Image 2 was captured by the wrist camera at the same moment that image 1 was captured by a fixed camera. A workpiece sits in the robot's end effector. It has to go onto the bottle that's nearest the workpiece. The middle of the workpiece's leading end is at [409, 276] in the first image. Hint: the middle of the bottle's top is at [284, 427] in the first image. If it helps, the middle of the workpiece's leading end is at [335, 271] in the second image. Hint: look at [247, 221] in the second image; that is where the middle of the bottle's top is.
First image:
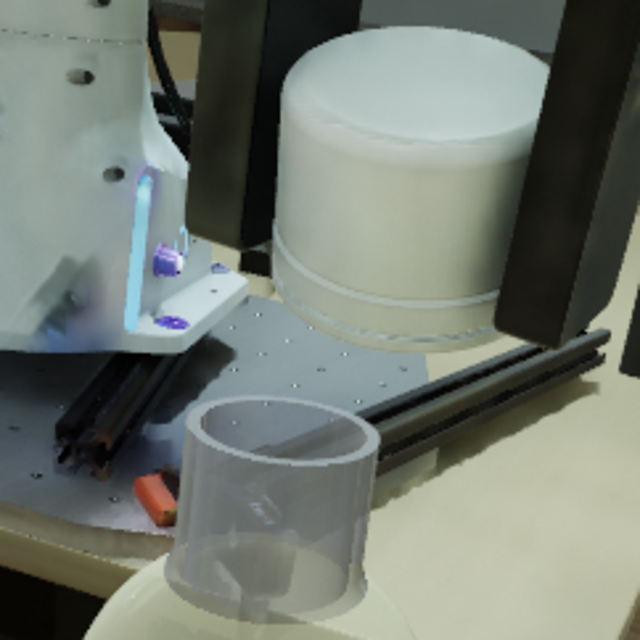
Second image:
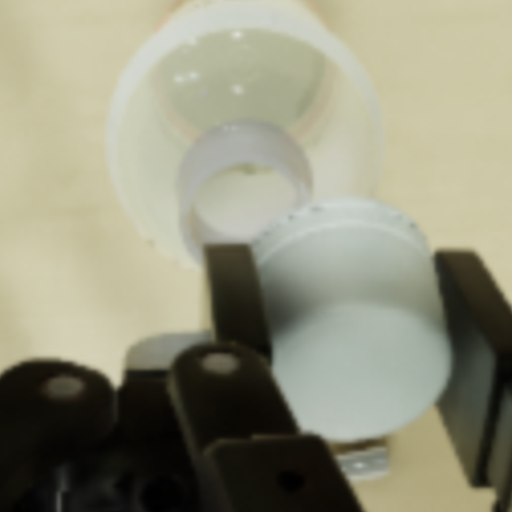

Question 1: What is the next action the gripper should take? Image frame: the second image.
Tilt the workpiece's tail end 21 degrees closer to the camera, pivoting on its leading end. Shift the workpiece 13.7 mm left and 3.6 mm closer to the camera. Then push it straight on.
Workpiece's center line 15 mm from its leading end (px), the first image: [419, 156]
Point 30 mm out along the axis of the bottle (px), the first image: [312, 188]
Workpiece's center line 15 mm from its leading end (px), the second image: [346, 335]
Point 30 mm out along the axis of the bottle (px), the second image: [249, 277]
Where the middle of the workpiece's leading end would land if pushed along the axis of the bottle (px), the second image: [324, 229]
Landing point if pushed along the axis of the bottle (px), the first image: [381, 459]

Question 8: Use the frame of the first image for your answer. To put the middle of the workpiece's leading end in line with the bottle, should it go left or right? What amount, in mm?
12.6 mm left

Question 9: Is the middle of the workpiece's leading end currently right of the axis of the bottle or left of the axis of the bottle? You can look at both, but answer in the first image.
Right
